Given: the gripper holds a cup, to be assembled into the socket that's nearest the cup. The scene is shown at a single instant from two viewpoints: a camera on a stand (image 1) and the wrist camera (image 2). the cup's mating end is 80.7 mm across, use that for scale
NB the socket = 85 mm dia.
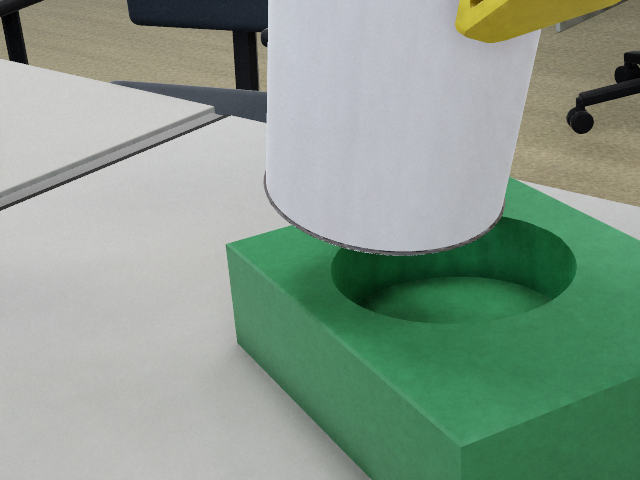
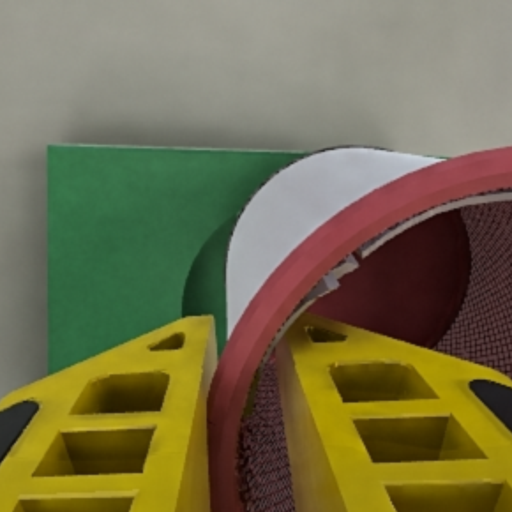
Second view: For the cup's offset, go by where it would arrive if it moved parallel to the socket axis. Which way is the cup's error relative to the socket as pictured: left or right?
Right
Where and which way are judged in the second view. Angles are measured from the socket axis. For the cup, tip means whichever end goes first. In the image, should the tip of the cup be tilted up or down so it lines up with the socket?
down
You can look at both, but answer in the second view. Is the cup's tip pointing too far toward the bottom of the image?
No
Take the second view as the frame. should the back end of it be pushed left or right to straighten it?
right
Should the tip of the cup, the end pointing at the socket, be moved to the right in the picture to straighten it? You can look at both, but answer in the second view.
No
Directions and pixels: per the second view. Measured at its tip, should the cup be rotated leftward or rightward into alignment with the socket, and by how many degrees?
Leftward, 11°
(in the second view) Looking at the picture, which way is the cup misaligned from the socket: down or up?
Up
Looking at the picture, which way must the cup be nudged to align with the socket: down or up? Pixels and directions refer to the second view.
Down
